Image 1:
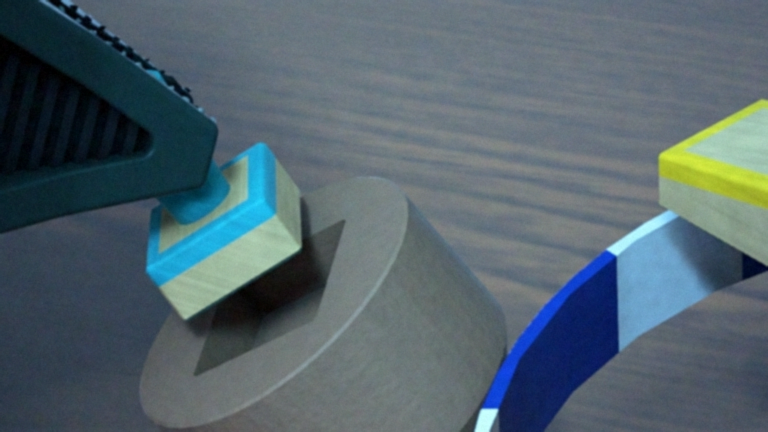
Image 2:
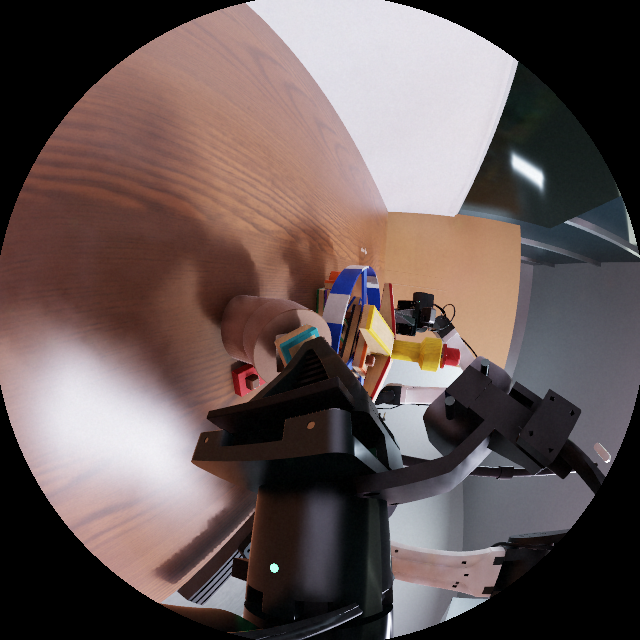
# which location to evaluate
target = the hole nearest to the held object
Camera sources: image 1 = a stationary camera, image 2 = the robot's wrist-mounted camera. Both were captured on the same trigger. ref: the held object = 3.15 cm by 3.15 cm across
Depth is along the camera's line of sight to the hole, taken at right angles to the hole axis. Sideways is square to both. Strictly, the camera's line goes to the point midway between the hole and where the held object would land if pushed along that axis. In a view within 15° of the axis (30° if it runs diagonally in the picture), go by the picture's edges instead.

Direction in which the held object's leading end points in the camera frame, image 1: [0.55, 0.75, 0.38]
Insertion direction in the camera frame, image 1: [0.60, 0.69, 0.41]
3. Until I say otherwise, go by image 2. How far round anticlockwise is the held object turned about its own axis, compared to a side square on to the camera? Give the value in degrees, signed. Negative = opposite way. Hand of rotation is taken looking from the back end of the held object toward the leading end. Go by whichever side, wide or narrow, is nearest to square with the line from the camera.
-32
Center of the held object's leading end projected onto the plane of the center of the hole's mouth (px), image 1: [267, 282]
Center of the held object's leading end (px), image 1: [244, 257]
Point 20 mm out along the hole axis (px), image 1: [213, 235]
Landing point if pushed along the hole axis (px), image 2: [292, 344]
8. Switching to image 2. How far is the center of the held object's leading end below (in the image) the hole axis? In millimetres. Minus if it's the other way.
-2.6
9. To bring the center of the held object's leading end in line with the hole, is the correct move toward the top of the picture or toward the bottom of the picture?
Down
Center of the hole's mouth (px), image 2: [295, 351]
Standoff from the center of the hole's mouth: 8.2 mm
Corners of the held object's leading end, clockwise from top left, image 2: [273, 340], [306, 322], [317, 354], [286, 372]
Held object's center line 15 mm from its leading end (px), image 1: [205, 206]
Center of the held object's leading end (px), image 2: [296, 348]
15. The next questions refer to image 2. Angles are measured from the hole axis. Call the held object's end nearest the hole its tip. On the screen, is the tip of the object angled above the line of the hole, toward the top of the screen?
No
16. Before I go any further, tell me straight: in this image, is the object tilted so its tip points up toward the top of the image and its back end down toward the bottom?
No
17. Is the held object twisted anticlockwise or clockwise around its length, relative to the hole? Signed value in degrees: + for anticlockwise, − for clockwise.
18
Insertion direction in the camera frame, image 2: [-0.51, -0.28, 0.81]
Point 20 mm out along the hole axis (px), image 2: [306, 361]
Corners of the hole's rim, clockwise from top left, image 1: [227, 276], [346, 217], [315, 319], [192, 378]
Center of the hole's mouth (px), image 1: [270, 297]
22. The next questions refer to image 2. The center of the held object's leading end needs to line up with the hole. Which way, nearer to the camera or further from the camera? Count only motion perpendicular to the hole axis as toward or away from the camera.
Further
